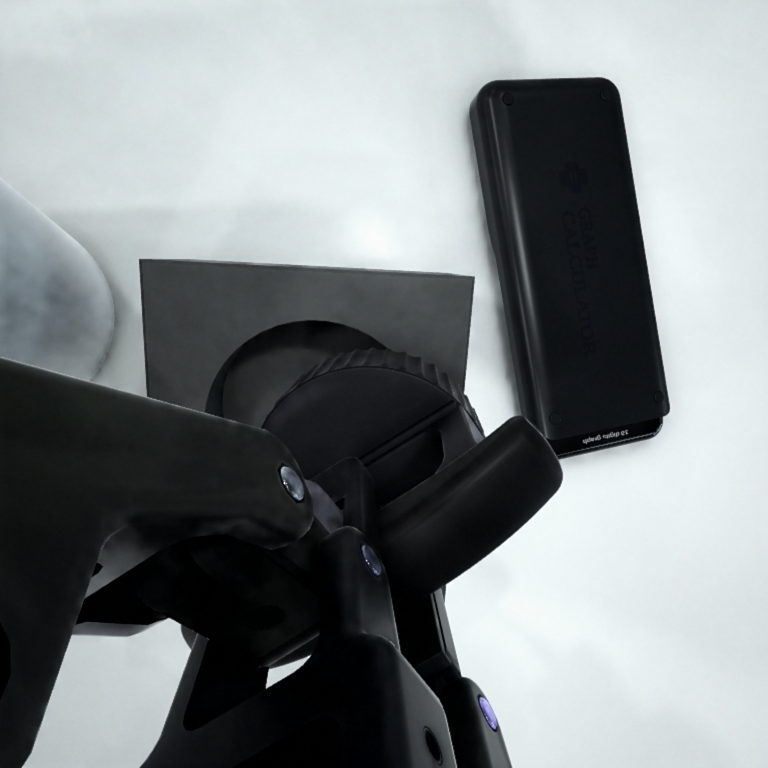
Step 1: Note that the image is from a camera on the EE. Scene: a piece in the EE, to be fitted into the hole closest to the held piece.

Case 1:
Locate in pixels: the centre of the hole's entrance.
[315, 428]
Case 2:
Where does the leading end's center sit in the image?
[376, 449]
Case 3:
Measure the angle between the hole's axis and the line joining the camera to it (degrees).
19
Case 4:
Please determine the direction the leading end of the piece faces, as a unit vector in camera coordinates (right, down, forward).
[0.06, -0.31, 0.95]
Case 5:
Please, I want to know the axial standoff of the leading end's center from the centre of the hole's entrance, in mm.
9
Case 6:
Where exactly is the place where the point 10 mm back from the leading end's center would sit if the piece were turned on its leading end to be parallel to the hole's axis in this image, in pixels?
[378, 461]
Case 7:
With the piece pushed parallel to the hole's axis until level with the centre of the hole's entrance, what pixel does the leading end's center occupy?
[375, 440]
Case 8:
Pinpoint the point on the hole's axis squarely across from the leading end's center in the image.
[313, 437]
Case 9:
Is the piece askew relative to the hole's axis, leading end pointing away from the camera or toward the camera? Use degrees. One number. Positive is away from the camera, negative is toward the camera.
-4
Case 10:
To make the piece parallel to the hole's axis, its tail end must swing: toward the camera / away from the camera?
Toward
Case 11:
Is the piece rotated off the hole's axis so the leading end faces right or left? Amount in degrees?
7° right
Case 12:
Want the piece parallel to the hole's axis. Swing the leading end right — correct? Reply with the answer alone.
No
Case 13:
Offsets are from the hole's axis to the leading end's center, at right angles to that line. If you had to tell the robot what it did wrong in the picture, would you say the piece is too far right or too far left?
I'd say it's too far right.
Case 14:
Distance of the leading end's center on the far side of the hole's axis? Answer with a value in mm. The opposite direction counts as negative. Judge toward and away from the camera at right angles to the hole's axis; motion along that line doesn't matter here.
4
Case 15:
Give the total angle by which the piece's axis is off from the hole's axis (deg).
8
